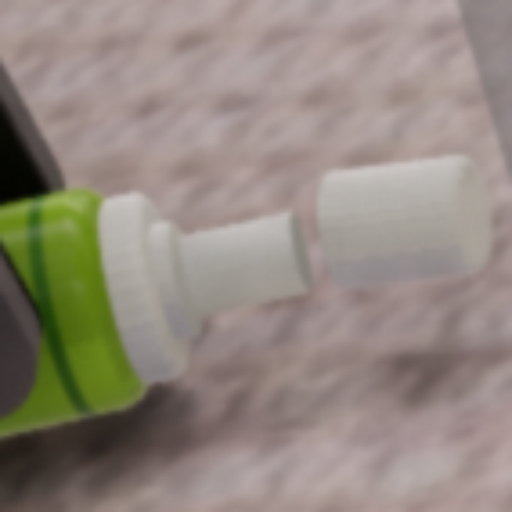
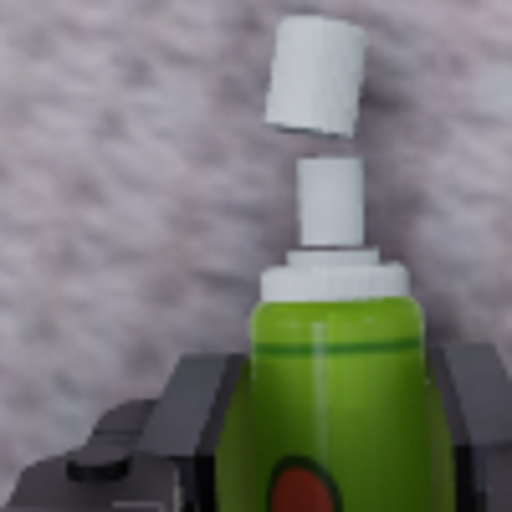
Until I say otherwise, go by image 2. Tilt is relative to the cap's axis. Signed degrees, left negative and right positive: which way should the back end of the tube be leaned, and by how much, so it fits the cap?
-11°
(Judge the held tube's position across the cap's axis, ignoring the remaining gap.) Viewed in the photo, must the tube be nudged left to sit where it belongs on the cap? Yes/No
Yes
